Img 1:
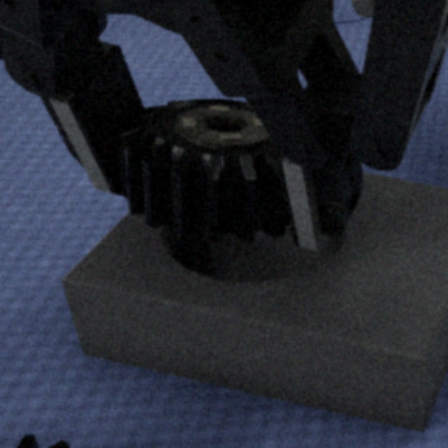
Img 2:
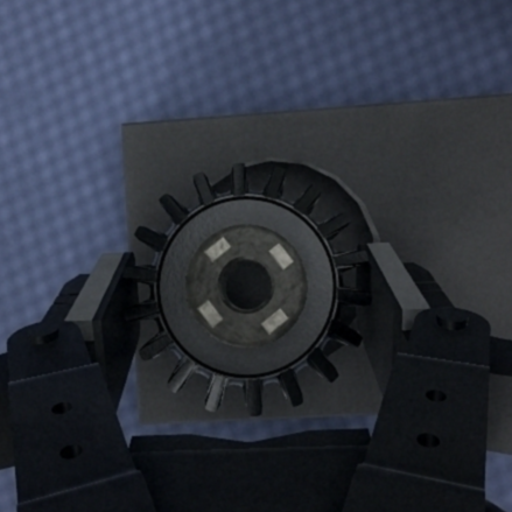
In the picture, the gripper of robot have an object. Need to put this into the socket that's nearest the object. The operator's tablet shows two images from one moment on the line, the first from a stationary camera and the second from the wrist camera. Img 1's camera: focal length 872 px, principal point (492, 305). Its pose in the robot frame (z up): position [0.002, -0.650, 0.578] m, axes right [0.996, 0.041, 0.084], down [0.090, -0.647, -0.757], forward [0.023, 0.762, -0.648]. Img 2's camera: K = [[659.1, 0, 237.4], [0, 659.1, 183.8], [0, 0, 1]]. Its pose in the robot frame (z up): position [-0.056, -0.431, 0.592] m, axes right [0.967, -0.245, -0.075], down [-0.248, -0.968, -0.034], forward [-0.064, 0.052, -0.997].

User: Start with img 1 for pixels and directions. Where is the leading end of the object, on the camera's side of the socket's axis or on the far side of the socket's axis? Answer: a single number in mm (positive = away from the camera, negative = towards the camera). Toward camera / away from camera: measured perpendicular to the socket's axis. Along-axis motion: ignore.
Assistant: -1

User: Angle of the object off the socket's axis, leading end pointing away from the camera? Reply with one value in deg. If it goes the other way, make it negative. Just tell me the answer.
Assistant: -6

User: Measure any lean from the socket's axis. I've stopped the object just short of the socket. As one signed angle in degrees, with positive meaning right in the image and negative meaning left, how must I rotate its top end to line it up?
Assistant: -7°

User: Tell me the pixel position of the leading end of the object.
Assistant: (224, 198)

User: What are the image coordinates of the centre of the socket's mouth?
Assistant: (257, 224)

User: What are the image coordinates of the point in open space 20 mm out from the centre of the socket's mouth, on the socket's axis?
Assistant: (251, 165)

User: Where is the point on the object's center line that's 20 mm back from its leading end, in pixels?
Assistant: (225, 132)

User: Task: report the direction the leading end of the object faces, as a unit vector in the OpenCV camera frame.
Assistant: [-0.18, 0.83, 0.54]

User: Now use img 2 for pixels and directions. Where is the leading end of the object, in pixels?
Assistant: (247, 288)

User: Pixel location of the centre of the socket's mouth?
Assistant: (275, 262)

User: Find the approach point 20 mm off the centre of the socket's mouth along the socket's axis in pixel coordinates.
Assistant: (273, 270)

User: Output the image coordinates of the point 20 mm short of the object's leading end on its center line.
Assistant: (246, 285)

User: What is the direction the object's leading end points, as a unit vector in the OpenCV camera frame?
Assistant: [0.02, 0.18, 0.98]

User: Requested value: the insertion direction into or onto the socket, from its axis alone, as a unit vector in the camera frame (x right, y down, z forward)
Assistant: [0.08, 0.03, 1.00]

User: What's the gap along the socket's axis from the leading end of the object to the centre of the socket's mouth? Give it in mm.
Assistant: 10 mm

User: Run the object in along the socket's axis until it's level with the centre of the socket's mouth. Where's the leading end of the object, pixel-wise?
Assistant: (249, 283)

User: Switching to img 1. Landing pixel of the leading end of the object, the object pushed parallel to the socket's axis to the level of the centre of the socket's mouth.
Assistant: (228, 228)
